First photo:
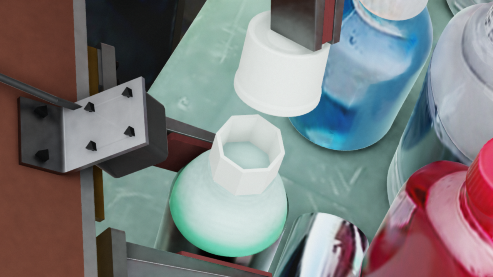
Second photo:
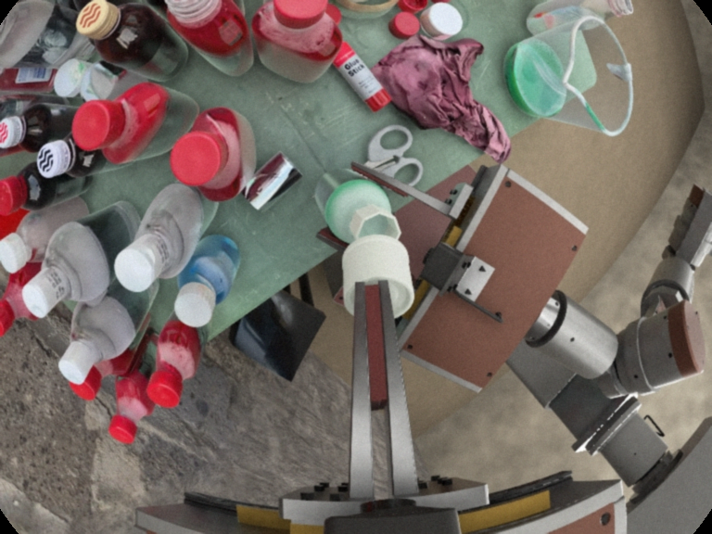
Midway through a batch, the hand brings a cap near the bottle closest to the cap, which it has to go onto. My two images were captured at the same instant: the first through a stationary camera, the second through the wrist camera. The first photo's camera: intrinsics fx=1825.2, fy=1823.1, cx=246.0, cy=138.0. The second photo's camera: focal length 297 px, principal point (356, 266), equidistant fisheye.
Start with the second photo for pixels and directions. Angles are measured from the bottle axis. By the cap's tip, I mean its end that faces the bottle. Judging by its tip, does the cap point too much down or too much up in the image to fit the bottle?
up
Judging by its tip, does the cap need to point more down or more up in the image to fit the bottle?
down
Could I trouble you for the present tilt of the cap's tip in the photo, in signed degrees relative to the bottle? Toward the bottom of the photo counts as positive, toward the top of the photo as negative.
-18°
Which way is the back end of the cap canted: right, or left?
It's canted left.
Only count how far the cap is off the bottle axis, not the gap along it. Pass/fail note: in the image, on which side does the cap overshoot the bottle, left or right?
Left
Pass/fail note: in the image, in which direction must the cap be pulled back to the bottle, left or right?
Right
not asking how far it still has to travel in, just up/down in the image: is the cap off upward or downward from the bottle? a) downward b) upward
a
